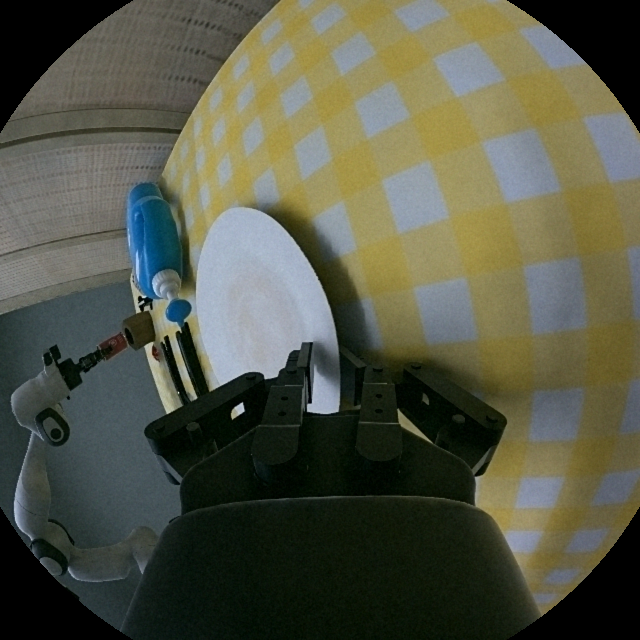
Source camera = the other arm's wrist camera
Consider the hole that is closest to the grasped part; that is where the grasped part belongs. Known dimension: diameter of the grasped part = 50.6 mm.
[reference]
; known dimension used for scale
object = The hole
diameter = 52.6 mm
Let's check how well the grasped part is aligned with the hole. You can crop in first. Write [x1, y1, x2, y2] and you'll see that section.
[90, 280, 190, 380]
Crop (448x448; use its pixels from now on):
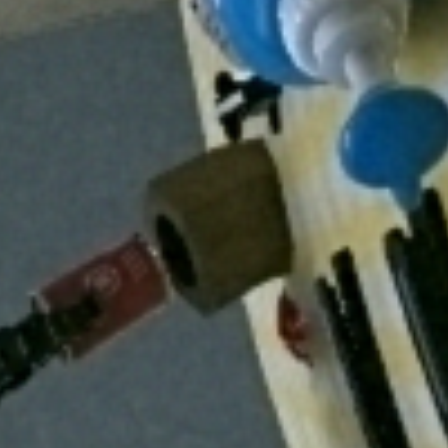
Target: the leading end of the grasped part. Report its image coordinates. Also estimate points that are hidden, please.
[153, 267]
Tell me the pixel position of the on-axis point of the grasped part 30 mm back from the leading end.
[117, 289]
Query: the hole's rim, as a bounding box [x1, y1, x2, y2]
[154, 213, 196, 288]
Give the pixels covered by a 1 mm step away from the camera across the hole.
0.5
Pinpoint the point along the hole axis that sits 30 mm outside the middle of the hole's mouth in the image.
[138, 272]
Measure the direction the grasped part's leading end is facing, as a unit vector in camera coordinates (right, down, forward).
[0.39, -0.41, 0.82]
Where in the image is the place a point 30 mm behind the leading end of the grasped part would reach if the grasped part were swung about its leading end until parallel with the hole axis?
[117, 288]
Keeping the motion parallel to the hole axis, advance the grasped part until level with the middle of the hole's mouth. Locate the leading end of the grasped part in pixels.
[170, 257]
